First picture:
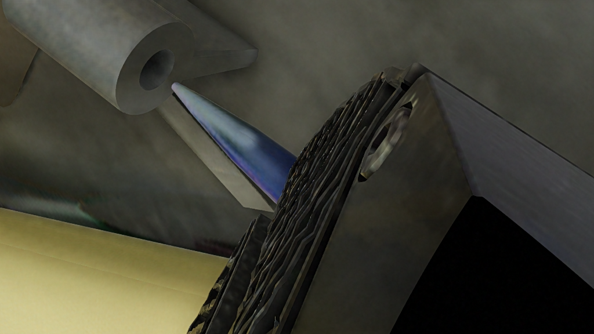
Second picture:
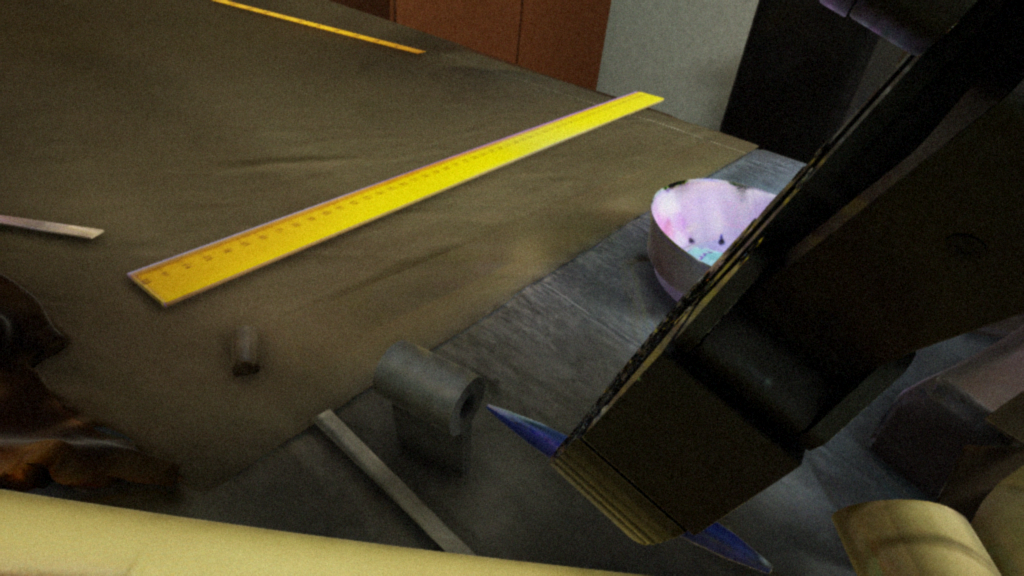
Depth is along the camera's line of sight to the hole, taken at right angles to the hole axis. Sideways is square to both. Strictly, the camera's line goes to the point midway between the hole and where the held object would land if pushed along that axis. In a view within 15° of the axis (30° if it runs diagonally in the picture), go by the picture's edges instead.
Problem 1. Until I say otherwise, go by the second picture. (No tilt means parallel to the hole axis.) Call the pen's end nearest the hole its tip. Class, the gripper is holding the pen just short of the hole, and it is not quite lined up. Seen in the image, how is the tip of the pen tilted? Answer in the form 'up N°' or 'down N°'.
up 3°
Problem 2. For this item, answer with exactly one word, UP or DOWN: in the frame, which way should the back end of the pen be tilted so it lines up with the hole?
UP
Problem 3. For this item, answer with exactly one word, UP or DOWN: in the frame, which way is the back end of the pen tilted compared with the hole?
DOWN
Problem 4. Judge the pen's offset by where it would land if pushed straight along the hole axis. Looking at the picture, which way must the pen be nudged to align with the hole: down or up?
Down
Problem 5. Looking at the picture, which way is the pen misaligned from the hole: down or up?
Up
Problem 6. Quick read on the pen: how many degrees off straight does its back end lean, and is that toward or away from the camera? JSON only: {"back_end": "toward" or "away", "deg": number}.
{"back_end": "toward", "deg": 3}
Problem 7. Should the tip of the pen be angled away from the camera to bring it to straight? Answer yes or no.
no
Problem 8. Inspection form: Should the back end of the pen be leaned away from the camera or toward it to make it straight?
The back end should be leaned 3° away from the camera.
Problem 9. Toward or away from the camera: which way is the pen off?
Toward the camera
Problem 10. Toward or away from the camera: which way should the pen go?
Away from the camera
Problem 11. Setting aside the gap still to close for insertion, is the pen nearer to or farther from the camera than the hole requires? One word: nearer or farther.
nearer
